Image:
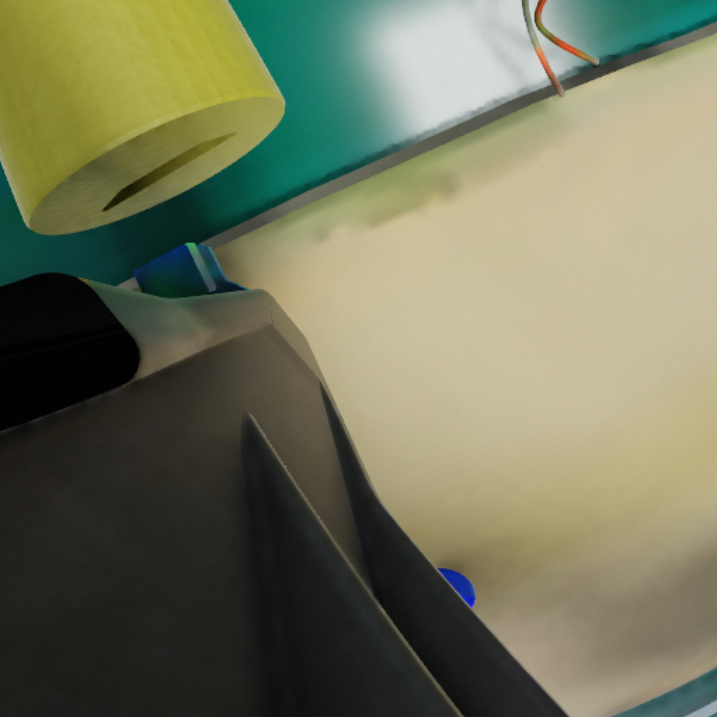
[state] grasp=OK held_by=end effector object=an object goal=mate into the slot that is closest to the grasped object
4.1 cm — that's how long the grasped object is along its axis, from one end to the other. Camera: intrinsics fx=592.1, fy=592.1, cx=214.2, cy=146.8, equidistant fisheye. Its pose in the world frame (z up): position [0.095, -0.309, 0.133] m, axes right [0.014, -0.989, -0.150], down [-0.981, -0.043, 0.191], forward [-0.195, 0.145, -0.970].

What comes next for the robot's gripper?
Move the object 4.4 mm right and 6.6 mm closer to the camera. Then slide it straight in.
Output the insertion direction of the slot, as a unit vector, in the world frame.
[0.79, 0.51, -0.33]
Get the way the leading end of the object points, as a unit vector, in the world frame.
[0.80, 0.51, -0.31]
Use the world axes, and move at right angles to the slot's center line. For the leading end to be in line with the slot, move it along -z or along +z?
+z
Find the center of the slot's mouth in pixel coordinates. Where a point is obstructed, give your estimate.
(160, 172)
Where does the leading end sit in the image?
(164, 256)
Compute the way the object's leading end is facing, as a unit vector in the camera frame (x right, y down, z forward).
[-0.44, -0.87, 0.22]
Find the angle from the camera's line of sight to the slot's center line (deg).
76
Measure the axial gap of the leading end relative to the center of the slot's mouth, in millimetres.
9.3
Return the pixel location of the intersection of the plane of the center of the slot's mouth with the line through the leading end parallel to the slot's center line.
(136, 196)
